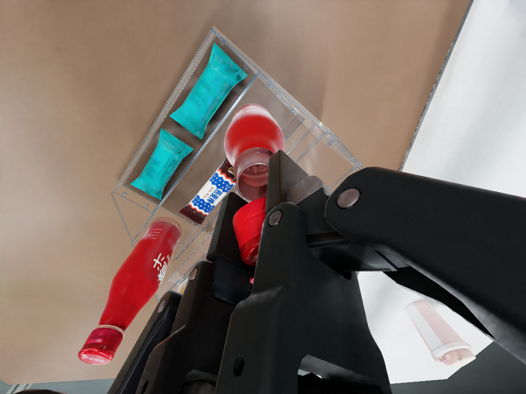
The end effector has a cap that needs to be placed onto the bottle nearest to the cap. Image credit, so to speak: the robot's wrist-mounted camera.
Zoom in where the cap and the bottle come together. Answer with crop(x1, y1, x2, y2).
crop(200, 130, 330, 260)
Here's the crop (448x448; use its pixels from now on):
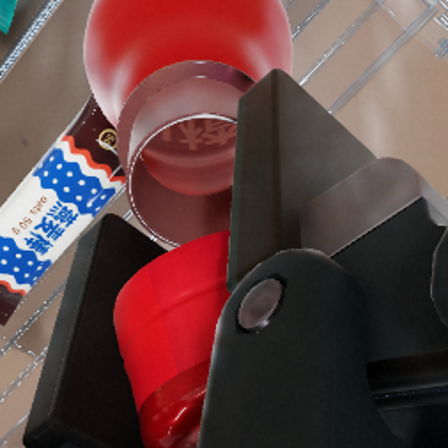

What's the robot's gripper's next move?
Tilt the cap's rear end 10 degrees left and 29 degrees towards the camera, pivoting on its leading end. Move the cap 4.1 mm towards the camera. Then slide it straight on.

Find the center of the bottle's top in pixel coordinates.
(203, 186)

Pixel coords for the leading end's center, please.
(220, 287)

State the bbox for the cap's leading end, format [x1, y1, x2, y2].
[111, 223, 324, 338]

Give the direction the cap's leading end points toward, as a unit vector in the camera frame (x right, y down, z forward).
[-0.28, -0.82, 0.50]

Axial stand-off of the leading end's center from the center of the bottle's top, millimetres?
21.4 mm

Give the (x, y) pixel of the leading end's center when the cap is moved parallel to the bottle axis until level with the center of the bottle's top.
(210, 209)

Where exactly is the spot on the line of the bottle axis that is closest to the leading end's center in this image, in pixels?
(212, 261)
